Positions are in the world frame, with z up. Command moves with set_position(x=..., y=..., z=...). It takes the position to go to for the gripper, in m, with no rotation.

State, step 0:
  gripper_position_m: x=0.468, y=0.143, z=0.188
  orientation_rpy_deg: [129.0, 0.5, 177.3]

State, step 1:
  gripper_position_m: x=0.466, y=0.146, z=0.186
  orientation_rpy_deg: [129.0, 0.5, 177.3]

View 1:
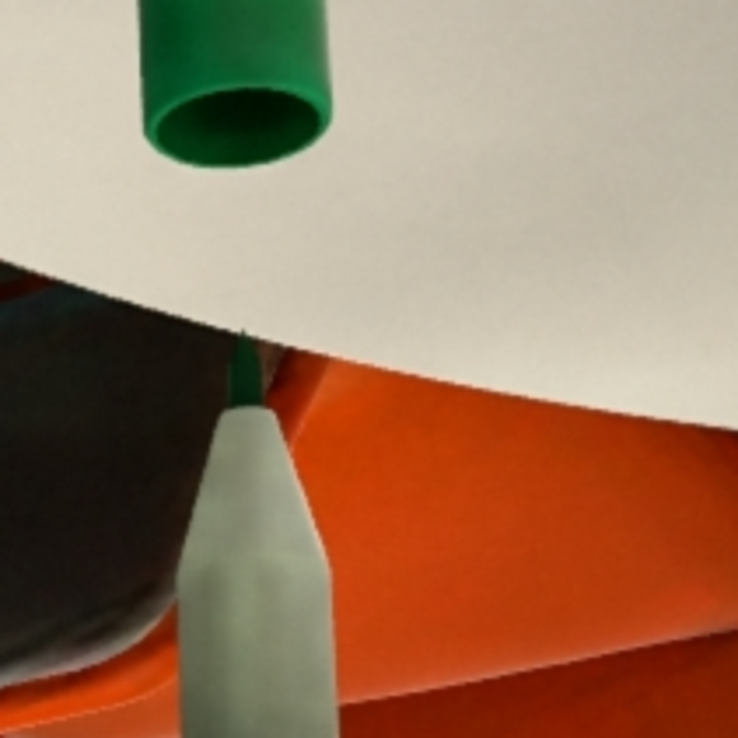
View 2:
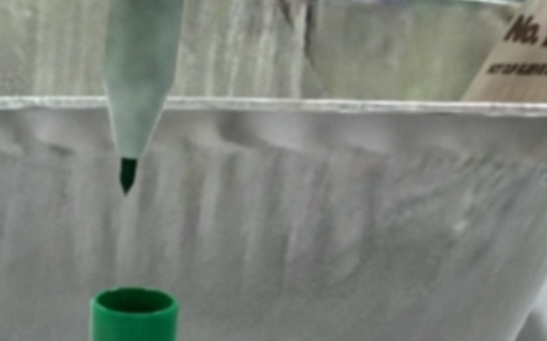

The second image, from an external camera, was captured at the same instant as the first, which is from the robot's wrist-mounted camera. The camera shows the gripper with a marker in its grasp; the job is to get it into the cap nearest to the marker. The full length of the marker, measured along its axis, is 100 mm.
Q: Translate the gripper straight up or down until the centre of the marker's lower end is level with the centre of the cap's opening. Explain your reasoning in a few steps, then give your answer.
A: Now at x=0.466, y=0.146, z=0.186
Move by x=0.000, y=0.000, z=-0.013
x: 0.466 + 0.000 = 0.466
y: 0.146 + 0.000 = 0.146
z: 0.186 - 0.013 = 0.173
So: set_position(x=0.466, y=0.146, z=0.173)

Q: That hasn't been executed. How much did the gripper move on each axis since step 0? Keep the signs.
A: x=-0.002, y=0.003, z=-0.002

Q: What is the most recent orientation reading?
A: [129.0, 0.5, 177.3]
